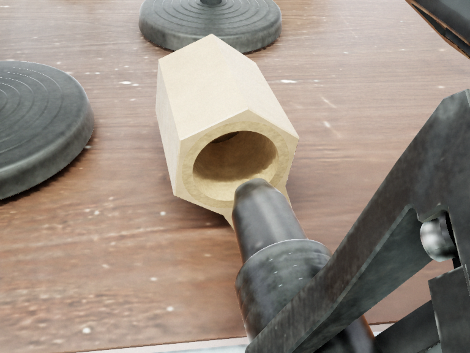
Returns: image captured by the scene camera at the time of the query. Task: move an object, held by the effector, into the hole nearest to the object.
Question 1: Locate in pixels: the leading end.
(254, 194)

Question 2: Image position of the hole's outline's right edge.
(277, 151)

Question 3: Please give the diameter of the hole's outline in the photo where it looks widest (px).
89 px

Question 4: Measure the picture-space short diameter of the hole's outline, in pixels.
66 px

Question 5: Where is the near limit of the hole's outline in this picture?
(223, 134)

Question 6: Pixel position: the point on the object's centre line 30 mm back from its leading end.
(278, 258)

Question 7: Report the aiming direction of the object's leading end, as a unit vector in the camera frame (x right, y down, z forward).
[-0.23, -0.65, 0.73]

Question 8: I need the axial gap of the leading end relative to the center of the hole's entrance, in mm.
16.2 mm

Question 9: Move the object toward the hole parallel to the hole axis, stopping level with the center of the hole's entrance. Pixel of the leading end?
(242, 166)

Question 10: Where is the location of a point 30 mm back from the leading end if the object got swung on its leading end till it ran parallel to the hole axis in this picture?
(279, 257)

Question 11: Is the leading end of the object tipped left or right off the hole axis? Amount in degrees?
right, 1°

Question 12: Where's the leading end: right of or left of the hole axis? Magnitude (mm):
right, 2.5 mm
